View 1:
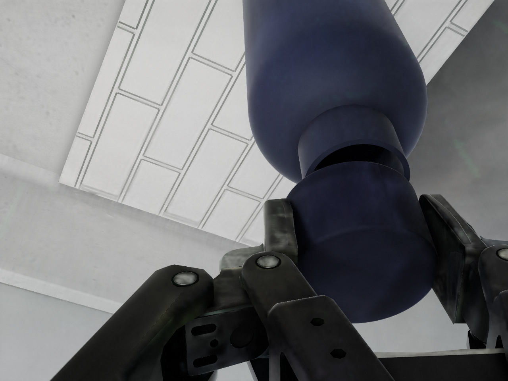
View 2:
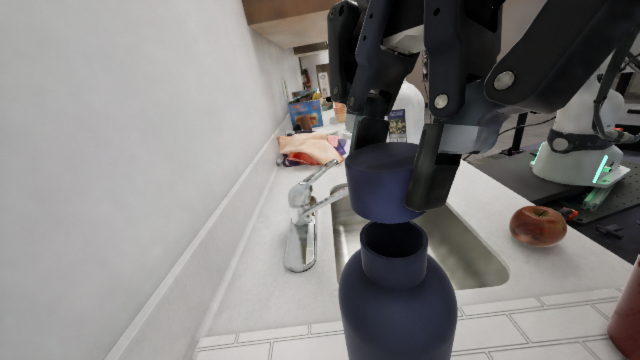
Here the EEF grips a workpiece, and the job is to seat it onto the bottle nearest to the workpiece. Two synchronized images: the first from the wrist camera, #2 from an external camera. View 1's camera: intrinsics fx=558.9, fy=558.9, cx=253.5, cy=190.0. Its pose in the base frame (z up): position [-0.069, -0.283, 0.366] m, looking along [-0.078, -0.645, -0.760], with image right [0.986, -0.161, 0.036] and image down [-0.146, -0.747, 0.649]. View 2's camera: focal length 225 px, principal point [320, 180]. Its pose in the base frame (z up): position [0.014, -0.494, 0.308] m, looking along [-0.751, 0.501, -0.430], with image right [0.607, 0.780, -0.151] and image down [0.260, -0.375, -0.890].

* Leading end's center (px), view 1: [348, 212]
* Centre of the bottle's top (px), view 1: [356, 182]
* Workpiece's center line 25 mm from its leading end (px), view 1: [361, 274]
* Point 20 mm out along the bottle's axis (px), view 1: [367, 222]
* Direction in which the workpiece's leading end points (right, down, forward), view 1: [-0.02, -0.67, 0.75]
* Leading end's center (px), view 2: [388, 200]
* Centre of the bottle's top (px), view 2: [392, 236]
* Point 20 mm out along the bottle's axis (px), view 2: [391, 206]
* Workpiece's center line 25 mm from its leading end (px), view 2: [386, 159]
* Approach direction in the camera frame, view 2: [0.15, 0.89, 0.43]
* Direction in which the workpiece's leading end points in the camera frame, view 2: [0.18, 0.89, 0.43]
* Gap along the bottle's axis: 18.9 mm
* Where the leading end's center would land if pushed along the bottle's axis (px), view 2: [389, 227]
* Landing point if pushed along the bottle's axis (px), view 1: [339, 174]

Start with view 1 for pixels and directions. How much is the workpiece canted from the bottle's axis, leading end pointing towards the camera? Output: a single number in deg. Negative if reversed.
1

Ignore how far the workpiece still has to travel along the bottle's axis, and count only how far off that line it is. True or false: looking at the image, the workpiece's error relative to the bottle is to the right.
False

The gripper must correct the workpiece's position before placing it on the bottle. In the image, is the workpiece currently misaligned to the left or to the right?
To the left

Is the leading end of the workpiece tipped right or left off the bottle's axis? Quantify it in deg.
Right, 1°

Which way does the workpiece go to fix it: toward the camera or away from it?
Away from the camera, 5.5 mm.

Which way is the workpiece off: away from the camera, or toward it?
toward

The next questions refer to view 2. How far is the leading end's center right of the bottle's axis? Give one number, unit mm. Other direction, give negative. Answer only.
-1.7

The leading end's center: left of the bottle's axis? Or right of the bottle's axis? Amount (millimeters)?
Left, 1.7 mm
